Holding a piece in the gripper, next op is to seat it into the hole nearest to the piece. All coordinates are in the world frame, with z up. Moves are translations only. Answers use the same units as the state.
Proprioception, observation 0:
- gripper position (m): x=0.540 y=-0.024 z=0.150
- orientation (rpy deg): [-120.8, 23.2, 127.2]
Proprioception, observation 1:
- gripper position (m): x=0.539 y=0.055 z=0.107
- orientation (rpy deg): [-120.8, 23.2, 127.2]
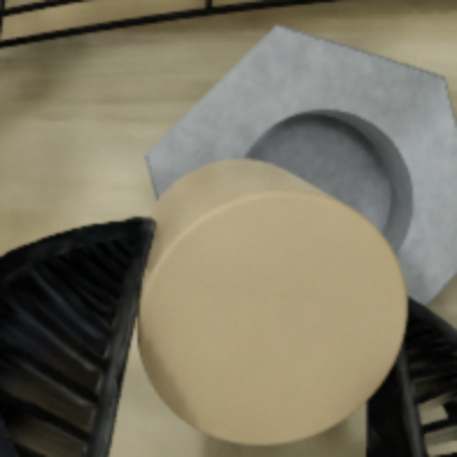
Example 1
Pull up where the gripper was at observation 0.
x=0.540 y=-0.024 z=0.150

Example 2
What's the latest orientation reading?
[-120.8, 23.2, 127.2]
